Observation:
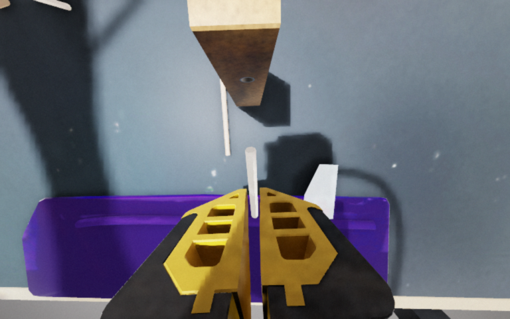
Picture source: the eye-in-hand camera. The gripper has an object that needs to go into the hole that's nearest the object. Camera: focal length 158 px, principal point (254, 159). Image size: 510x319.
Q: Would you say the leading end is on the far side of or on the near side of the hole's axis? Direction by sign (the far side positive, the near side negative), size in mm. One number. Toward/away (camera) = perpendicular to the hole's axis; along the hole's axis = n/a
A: -5.3
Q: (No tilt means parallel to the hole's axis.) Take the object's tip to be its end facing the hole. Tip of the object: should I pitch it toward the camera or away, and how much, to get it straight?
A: Away, 32.4°
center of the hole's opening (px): (247, 79)
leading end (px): (250, 149)
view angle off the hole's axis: 72.5°
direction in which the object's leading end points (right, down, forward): [-0.03, -0.75, -0.67]
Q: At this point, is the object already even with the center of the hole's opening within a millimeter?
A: no
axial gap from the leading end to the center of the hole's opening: 31.0 mm
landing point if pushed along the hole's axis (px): (247, 75)
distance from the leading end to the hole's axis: 5.3 mm
